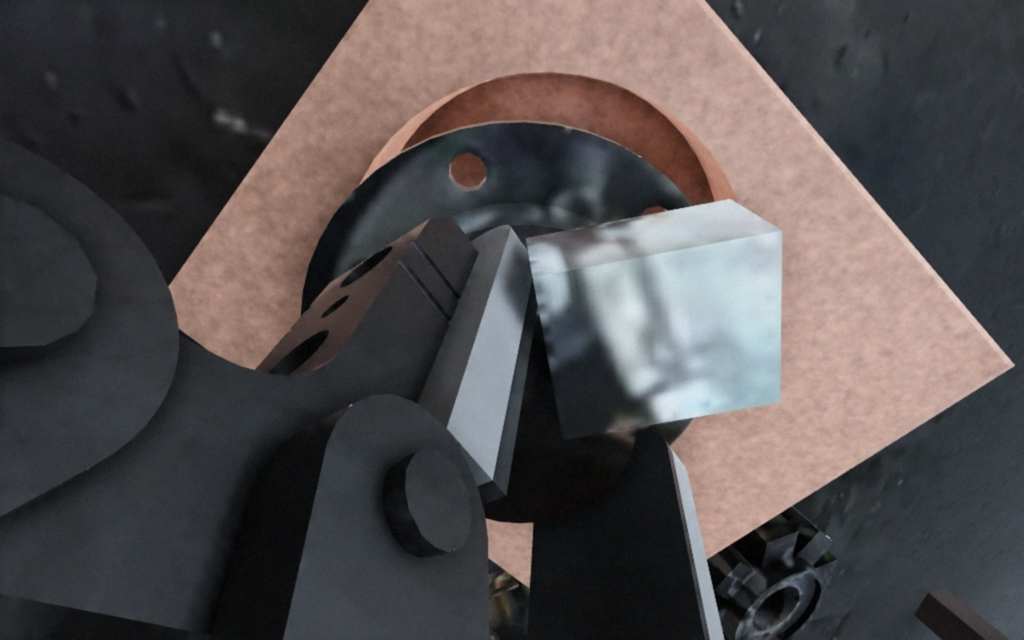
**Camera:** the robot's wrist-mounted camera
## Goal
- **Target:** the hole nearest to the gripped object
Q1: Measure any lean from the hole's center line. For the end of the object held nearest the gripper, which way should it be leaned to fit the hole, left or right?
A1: left

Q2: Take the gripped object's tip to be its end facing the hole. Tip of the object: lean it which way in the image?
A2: Right

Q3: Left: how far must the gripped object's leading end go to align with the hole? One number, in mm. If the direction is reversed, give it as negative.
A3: -3.2

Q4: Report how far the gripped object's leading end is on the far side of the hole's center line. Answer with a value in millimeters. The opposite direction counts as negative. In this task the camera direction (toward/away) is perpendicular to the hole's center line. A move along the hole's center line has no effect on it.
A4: 4.4

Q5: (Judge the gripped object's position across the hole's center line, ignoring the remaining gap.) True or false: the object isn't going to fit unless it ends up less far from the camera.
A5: True

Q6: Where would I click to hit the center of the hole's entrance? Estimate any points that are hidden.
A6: [539, 291]

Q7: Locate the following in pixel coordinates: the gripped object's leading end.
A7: [516, 334]

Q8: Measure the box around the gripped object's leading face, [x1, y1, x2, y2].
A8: [309, 119, 719, 492]

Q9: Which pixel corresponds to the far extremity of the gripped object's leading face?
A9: [496, 492]

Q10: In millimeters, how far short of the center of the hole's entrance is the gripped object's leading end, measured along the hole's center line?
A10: 9.8 mm

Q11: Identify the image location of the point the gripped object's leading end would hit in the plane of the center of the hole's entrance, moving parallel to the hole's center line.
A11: [519, 311]
